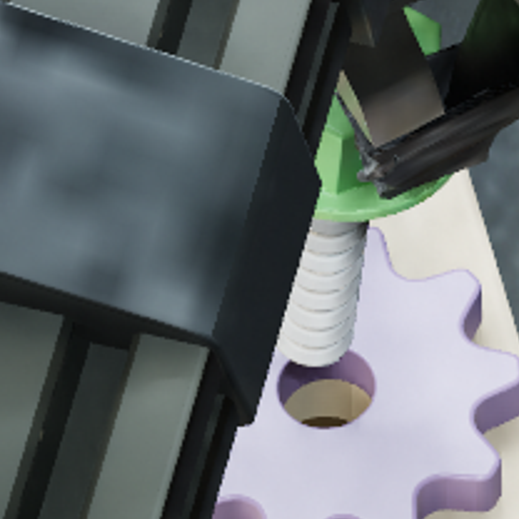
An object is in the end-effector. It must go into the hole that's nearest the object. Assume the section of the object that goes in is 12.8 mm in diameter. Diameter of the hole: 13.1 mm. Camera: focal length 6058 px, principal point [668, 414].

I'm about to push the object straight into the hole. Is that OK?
No. Tilt the object's top 7 degrees left and 4 degrees to the near side, pivoting on its leading end. Move the object 1.8 mm right and 3.7 mm to the near side. Then guide it straight in.
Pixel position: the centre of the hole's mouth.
[326, 386]
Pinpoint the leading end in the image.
[308, 336]
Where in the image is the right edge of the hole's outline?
[375, 382]
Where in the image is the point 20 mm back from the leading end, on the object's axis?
[320, 244]
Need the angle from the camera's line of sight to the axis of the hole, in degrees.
32 degrees
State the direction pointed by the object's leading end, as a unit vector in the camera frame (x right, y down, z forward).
[-0.12, 0.60, 0.79]
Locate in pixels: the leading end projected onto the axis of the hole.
[324, 358]
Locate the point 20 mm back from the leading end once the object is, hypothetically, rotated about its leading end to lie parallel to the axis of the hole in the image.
[301, 254]
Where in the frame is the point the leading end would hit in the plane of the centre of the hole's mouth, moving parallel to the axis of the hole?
[311, 364]
